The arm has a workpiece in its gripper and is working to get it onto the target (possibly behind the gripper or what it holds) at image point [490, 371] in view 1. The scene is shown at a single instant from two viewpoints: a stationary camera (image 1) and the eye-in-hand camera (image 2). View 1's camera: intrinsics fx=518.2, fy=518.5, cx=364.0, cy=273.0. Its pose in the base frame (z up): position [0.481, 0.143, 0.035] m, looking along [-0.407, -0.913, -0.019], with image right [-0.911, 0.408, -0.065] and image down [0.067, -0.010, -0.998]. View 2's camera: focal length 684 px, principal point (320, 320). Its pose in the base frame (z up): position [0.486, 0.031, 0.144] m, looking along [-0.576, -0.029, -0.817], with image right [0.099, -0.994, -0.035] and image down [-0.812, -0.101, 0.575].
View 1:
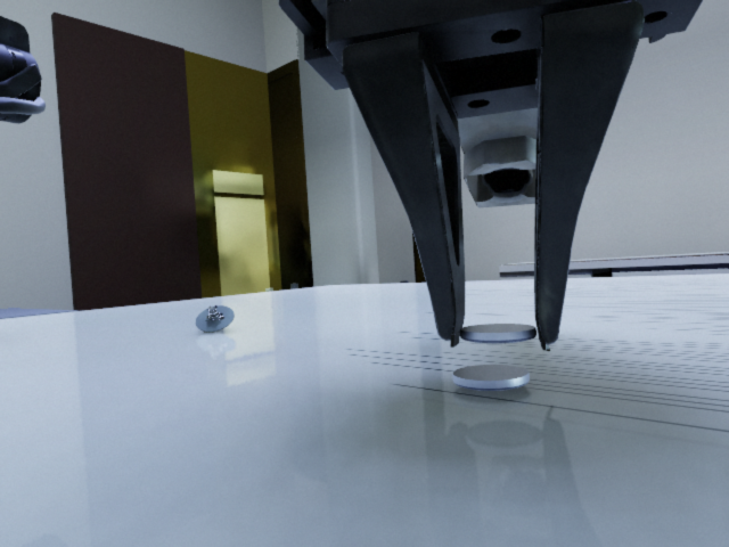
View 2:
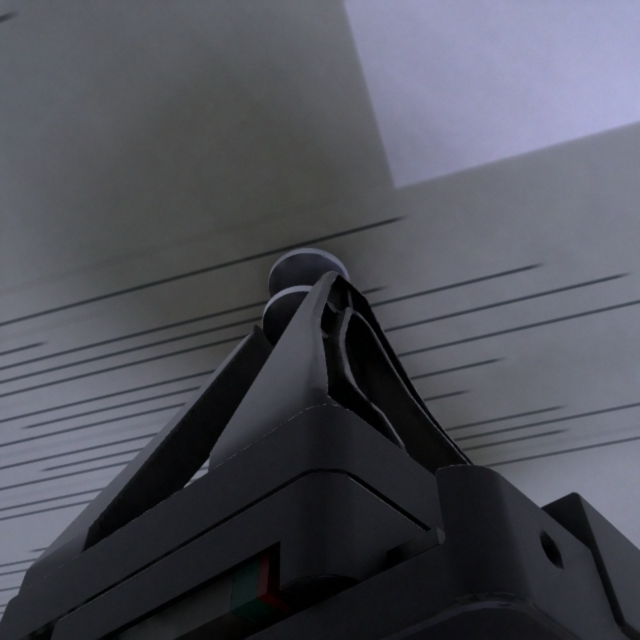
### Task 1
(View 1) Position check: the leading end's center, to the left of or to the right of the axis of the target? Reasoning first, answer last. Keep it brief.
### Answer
Leading end at (497, 339), target at (490, 371)
Gap along the axis ≈ 8.3 mm
Pushed straight on, it lands at (499, 370)
Its miss has a component of 9.7 px to the right
Scale that way ≈ 3.83 px/mm
Offset = 9.7 / 3.83 = 2.5 mm
=> Right
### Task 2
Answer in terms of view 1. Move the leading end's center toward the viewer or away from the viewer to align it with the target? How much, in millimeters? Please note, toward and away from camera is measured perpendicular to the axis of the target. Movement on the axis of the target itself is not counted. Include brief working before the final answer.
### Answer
View 1: leading end at (497, 339), target at (490, 371)
View 2: leading end at (305, 318), target at (308, 288)
Let g be the gap along the axis, d the offset away from view 1's camera, and s the offset to the right in view 1
s ≈ 2.5 mm
In view 1 it looks 8.5 mm out along the axis: 0.98 g + 0.21 d = 8.5
In view 2 it looks -0.1 mm across the axis (right is positive): 0.78 d - 0.62 s = -0.1
Solving: g = 8.3 mm, d = 1.9 mm
=> Toward, 1.9 mm
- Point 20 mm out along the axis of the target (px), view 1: (485, 297)
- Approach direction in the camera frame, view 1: [0.07, 1.00, 0.02]
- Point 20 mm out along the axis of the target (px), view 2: (304, 337)
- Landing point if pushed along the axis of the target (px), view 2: (307, 299)
